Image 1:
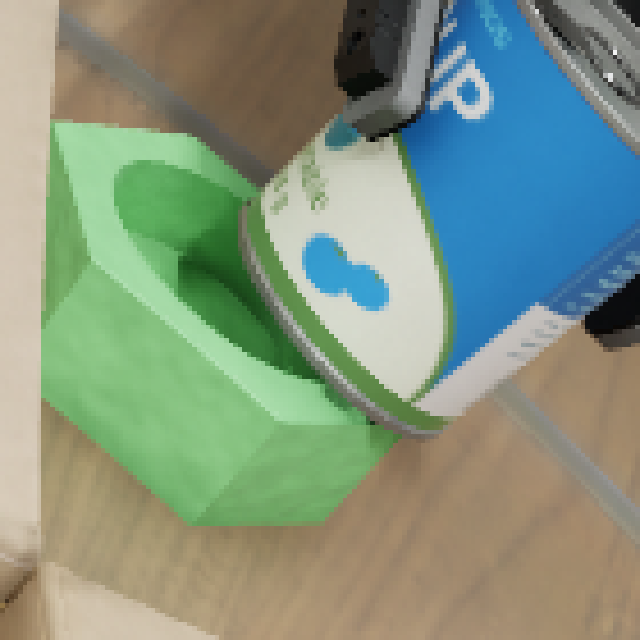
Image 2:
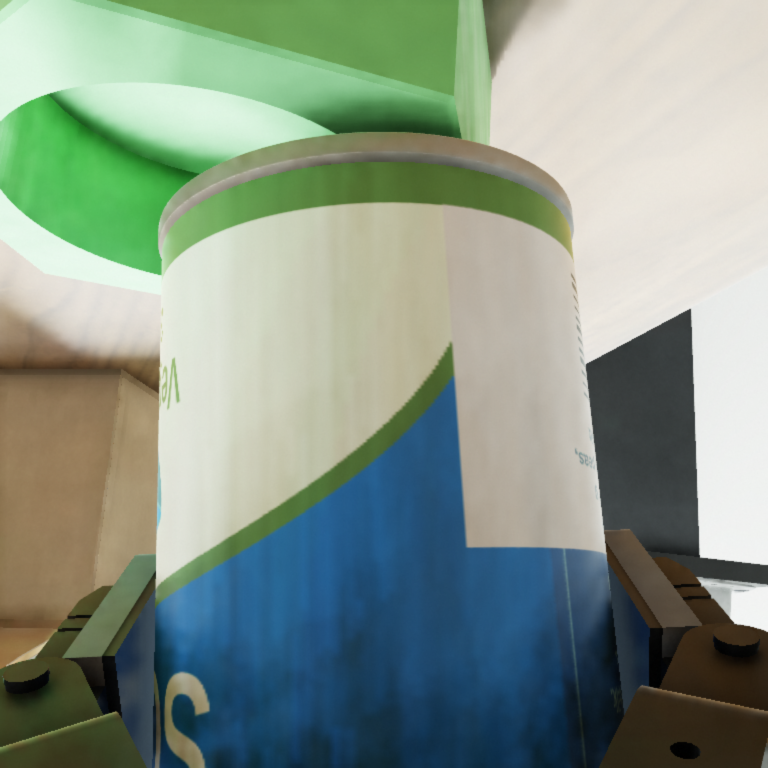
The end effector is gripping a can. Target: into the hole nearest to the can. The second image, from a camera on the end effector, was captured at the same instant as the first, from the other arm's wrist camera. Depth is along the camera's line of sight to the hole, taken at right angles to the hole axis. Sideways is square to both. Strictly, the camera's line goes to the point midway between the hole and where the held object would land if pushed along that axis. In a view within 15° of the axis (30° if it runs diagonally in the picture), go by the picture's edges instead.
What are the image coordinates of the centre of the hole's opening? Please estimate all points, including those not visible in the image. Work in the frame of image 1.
[236, 267]

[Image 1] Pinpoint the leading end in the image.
[344, 318]

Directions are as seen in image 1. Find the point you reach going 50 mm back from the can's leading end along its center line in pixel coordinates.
[478, 198]

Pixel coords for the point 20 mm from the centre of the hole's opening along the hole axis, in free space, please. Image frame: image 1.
[279, 211]

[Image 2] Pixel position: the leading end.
[366, 238]

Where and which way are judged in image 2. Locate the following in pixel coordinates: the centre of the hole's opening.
[203, 206]

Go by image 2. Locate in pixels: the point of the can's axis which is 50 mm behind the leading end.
[381, 548]

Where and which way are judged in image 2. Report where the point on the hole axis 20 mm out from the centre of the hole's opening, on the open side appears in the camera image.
[187, 318]

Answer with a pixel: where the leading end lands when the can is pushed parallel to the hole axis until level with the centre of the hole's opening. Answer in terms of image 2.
[368, 214]

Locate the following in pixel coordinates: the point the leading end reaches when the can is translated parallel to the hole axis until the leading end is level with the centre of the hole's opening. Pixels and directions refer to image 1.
[334, 329]

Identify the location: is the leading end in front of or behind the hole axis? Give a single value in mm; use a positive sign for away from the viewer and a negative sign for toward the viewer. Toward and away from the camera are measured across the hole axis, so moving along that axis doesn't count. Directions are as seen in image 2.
-5.0

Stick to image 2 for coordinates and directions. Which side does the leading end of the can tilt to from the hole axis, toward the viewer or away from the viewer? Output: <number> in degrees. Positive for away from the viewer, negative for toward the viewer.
-1

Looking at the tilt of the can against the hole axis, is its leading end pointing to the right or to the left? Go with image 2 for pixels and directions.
Left

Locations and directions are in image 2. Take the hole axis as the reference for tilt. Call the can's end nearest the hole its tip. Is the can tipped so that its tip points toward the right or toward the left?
Its tip points toward the left.

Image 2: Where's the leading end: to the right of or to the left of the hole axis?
Right

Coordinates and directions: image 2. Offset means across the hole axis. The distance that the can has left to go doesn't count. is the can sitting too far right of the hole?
yes

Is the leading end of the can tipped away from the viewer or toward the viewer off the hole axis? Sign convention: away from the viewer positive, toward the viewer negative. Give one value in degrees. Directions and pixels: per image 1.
-1

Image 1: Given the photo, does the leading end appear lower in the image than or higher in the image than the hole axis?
Lower

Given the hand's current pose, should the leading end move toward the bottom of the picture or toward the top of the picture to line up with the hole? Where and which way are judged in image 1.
Up
